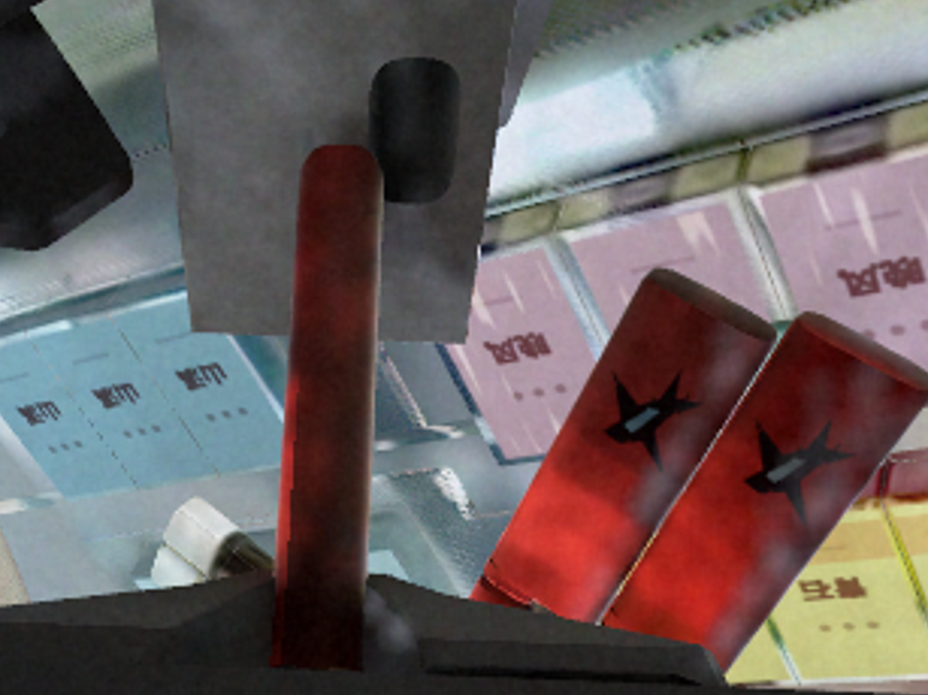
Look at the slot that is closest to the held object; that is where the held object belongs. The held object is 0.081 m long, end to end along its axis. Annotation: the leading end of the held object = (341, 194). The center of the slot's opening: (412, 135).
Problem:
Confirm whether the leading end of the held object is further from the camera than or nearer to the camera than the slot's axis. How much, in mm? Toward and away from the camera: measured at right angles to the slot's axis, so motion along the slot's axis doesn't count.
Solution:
further, 6.0 mm
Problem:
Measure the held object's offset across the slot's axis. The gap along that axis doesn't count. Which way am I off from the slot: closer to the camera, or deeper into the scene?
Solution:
Deeper into the scene.
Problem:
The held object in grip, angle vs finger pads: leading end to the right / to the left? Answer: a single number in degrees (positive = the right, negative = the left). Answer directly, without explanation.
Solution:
1
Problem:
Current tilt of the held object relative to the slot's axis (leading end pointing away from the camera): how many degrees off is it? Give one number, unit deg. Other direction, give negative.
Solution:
-9
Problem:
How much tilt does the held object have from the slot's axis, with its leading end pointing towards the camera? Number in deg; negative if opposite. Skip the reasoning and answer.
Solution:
9
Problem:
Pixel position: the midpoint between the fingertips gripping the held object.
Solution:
(323, 624)
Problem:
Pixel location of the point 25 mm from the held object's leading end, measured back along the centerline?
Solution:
(332, 372)
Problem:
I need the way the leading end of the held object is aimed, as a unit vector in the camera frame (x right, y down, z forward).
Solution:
[0.08, -0.94, 0.34]
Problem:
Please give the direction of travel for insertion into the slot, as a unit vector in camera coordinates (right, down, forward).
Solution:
[0.11, -0.87, 0.49]
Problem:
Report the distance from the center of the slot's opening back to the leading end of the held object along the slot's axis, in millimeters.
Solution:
4.4 mm
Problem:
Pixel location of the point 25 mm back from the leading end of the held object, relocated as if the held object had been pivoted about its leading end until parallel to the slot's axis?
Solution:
(329, 353)
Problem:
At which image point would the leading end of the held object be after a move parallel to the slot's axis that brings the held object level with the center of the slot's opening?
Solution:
(343, 168)
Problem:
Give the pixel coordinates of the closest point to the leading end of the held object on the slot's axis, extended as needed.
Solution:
(411, 161)
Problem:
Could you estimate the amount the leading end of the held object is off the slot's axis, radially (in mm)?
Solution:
10.2 mm
